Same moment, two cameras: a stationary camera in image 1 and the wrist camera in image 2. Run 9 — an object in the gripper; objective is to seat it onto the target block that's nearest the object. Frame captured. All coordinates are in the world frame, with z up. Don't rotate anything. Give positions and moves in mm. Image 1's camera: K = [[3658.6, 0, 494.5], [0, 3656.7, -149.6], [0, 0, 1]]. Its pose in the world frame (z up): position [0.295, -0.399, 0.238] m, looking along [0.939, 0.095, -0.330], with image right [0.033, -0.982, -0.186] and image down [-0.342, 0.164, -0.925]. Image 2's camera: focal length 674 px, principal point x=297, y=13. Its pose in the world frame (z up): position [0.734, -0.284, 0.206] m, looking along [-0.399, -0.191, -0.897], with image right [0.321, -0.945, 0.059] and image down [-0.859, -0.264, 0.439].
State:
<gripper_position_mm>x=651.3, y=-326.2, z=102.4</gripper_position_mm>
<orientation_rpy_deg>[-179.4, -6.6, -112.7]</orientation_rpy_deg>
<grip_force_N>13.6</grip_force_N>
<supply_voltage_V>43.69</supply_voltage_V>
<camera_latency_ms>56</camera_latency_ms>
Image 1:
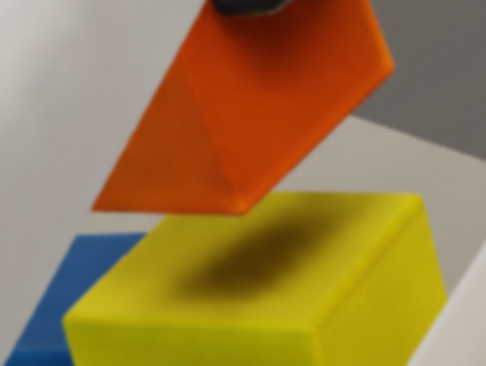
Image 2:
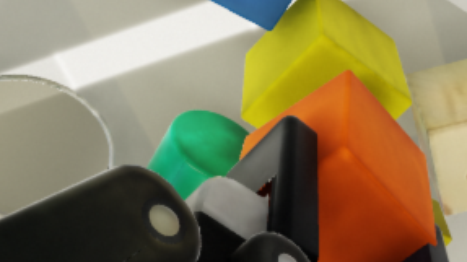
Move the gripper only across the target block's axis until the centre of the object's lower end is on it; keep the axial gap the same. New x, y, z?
x=651.1, y=-326.0, z=102.4

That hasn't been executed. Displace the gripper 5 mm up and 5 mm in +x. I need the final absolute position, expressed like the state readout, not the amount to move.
x=656.3, y=-326.2, z=107.4

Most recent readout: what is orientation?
[-179.4, -6.6, -112.7]
